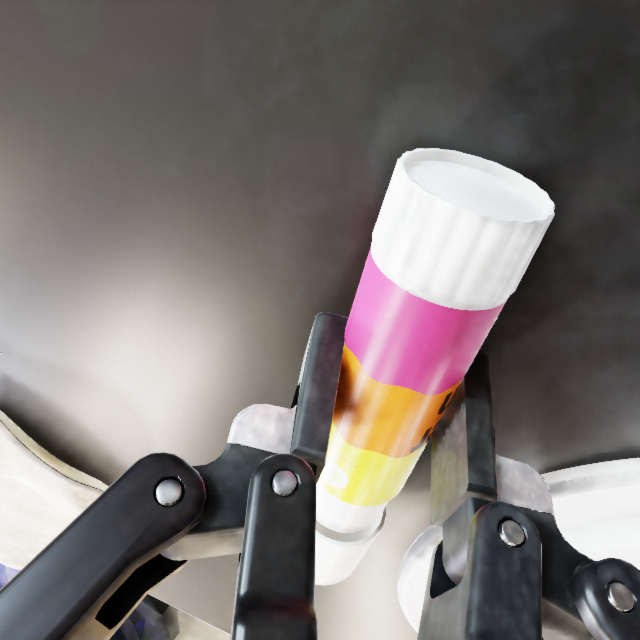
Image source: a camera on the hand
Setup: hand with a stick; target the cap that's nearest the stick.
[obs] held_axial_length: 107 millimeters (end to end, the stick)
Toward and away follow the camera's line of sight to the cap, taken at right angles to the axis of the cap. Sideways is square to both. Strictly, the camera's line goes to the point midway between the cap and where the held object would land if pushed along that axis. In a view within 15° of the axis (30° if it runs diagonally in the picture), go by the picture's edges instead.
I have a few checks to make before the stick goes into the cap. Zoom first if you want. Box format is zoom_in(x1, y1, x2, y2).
zoom_in(180, 240, 530, 590)
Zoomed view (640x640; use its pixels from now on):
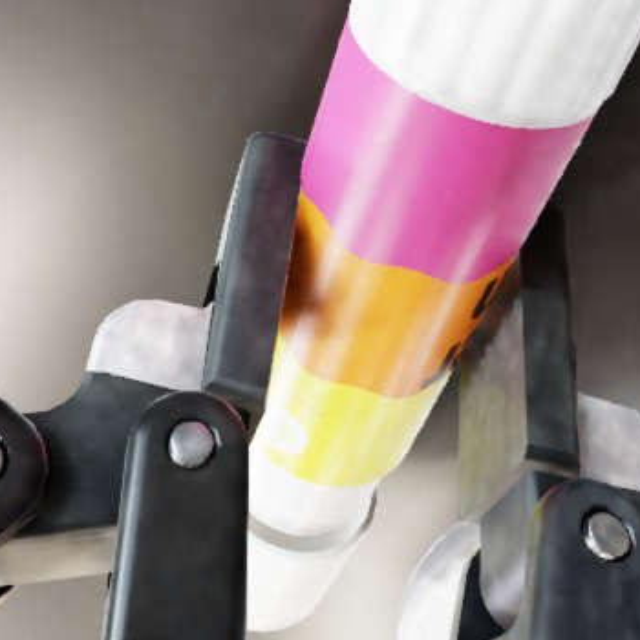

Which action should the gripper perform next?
It's lined up and straight, so slide it straight in.

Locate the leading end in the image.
(295, 470)

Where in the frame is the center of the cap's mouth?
(294, 472)

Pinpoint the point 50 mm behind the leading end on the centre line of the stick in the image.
(377, 276)

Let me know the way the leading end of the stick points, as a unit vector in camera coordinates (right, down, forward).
[-0.20, 0.76, 0.62]

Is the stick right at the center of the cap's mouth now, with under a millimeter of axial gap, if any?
Yes

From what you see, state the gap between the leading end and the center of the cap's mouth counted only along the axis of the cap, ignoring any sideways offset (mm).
0.6 mm

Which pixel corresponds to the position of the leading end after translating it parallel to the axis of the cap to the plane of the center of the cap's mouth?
(294, 472)

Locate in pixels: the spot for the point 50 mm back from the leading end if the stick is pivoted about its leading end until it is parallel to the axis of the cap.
(387, 281)

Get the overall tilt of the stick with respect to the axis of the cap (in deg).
2 degrees
